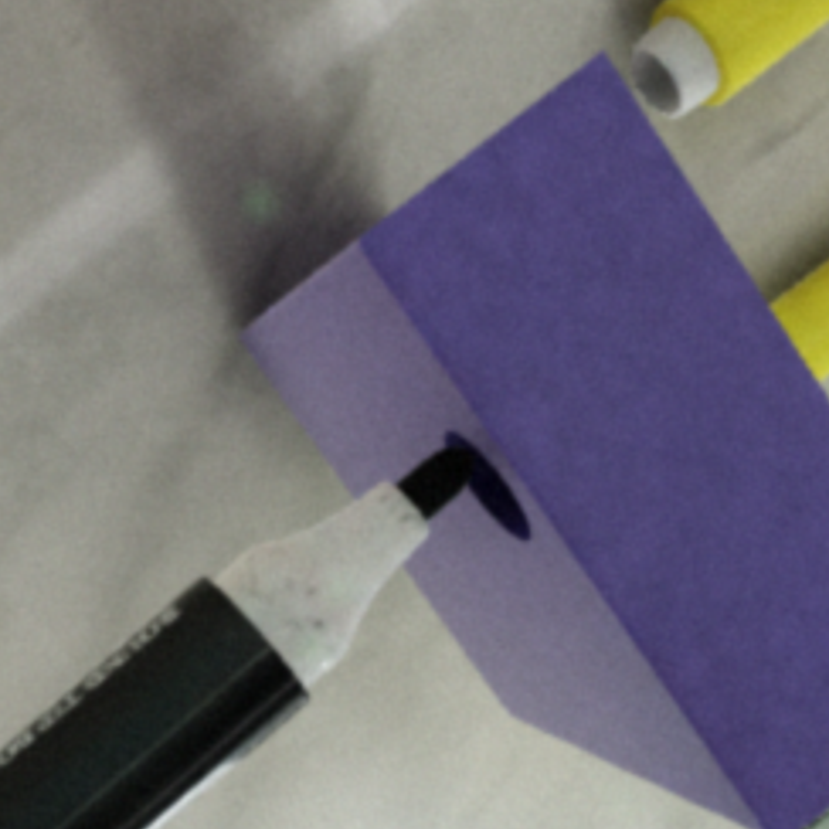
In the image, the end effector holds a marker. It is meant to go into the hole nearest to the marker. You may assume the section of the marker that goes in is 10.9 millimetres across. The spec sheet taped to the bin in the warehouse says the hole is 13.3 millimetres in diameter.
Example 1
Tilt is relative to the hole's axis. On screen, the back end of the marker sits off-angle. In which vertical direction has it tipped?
Down

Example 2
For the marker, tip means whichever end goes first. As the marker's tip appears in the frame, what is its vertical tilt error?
Tip tilted up

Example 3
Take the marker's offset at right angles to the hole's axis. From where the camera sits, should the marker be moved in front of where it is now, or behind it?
behind

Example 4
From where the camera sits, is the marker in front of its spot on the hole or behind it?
in front

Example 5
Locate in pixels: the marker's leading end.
(470,452)

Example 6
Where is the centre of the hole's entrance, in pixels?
(487,486)

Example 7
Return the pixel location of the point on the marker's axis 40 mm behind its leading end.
(141,736)

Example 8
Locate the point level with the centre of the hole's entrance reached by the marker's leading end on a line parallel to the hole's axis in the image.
(478,446)

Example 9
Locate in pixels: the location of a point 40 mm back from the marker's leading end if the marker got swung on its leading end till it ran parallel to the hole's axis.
(124,714)
